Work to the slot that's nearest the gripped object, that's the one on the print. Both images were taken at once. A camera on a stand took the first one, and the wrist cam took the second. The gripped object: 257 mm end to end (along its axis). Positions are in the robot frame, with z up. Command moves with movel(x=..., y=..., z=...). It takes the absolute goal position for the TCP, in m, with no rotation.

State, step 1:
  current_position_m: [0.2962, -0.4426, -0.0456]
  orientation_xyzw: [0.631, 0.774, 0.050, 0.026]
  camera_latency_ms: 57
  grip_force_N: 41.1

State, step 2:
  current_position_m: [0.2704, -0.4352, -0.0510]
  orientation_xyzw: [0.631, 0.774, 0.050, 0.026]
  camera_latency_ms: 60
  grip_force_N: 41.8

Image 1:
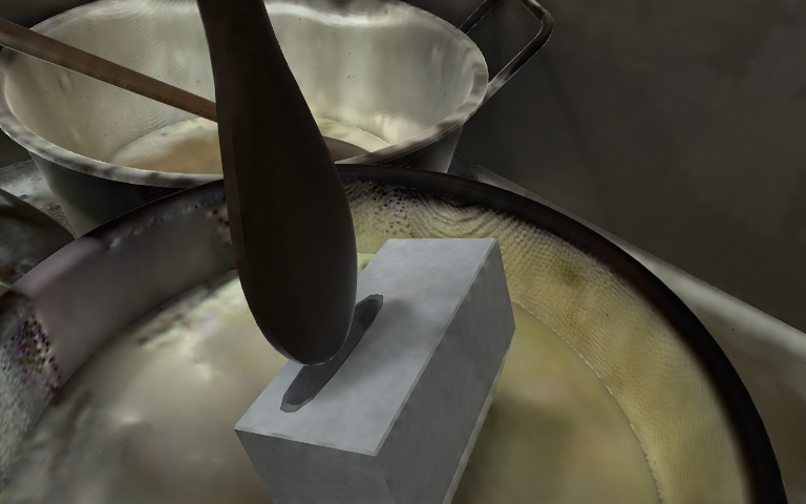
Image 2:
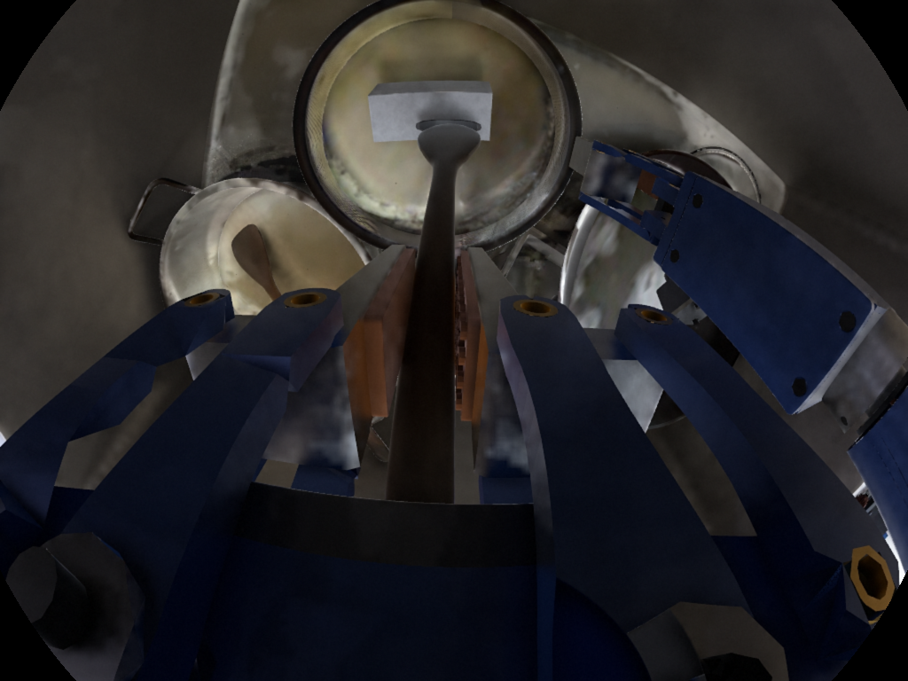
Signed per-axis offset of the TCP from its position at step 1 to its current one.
[-0.0258, 0.0074, -0.0054]
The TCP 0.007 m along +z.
movel(x=0.2704, y=-0.4352, z=-0.0440)
